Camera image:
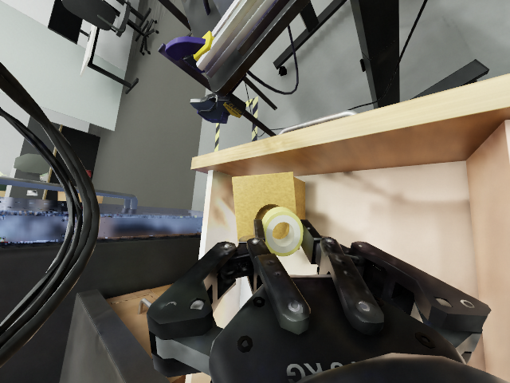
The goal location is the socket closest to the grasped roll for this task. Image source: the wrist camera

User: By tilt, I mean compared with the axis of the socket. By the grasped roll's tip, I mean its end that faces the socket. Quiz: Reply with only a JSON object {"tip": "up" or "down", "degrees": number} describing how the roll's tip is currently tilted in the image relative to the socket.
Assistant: {"tip": "up", "degrees": 8}

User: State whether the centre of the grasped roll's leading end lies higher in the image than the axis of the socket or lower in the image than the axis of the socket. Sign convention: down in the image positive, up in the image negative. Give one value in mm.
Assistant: -1.6
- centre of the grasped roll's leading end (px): [279, 228]
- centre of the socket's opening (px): [272, 224]
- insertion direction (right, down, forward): [-0.07, -0.01, 1.00]
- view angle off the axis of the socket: 14°
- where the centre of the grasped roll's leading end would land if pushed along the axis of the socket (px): [274, 222]
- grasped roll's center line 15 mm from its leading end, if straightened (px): [283, 231]
